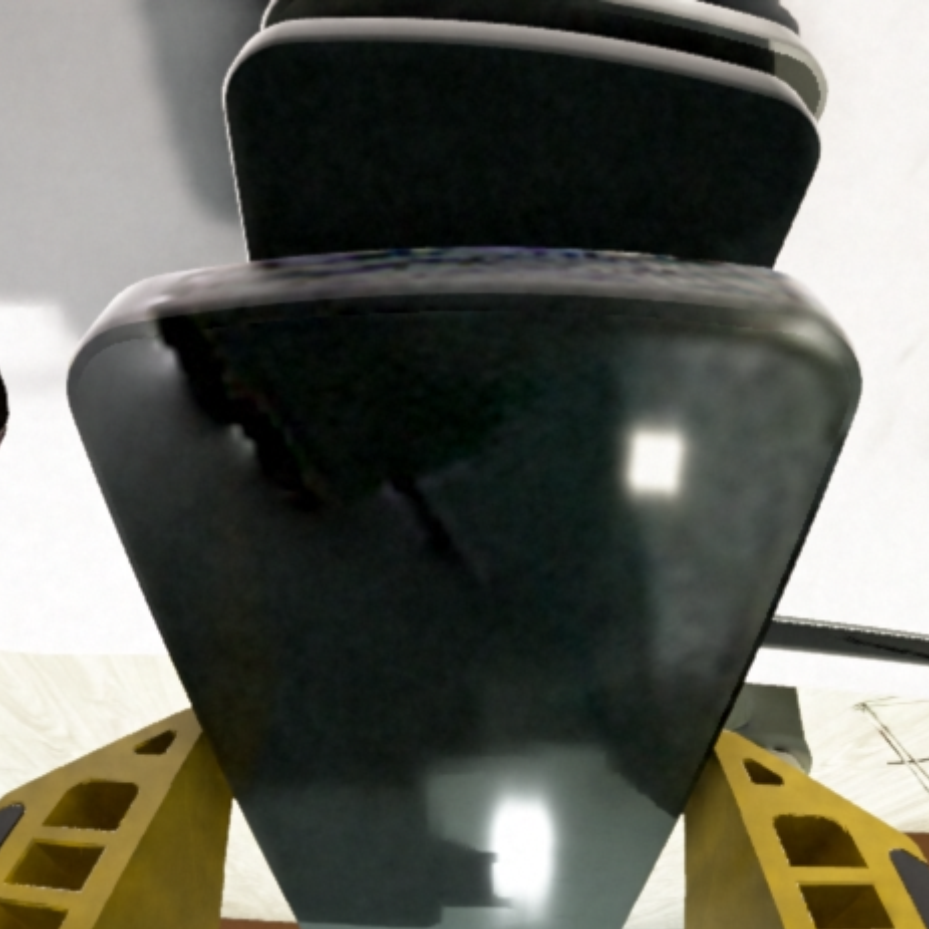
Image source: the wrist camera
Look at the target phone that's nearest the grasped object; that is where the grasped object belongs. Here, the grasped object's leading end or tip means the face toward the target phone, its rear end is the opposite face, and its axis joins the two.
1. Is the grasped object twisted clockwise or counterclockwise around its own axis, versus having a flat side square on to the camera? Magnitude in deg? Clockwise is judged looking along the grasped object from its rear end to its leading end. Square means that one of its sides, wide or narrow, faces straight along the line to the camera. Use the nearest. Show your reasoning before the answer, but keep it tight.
Across its leading end, its midline runs from x=235, y=717 to x=687, y=729
Square to the camera, that would run from x=234, y=714 to x=686, y=732
So it's rolled about 1° counterclockwise
=> counterclockwise, 1°

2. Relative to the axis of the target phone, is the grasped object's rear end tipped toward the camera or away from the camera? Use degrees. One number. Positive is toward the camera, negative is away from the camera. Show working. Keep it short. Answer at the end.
If it were straight, the grasped object would be seen about 69° from end-on
It's seen about 55° from end-on
Its rear end leans 69 - 55 = 14° toward the camera, so its leading end points away from the camera
=> +14

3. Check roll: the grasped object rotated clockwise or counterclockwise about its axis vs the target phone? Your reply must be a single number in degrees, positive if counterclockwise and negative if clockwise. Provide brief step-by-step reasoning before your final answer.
Across its leading end, its midline runs from x=235, y=717 to x=687, y=729
Matched to the target phone, that would run from x=232, y=708 to x=683, y=737
So it's rolled about 4° counterclockwise
=> +4

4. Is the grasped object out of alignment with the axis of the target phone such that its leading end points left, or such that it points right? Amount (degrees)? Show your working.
Leading end at x=460, y=722
10 mm back along its center line: x=458, y=776
If it were straight, that would be at x=459, y=782
The difference has a component of 1.1 px left
At about 6.55 px/mm, that's 1.1 / 6.55 = 0.2 mm
Its rear end leans asin(0.2 / 10) = 1° that way, so its leading end points right
=> right, 1°

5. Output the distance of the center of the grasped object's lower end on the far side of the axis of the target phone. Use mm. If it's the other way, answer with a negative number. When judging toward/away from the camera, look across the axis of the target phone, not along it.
+4.3
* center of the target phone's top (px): x=483, y=469
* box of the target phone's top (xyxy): [211, 52, 847, 663]
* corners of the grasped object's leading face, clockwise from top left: x=83, y=269, x=846, y=278, x=609, y=907, x=310, y=898
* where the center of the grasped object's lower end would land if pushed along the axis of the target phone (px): x=463, y=483
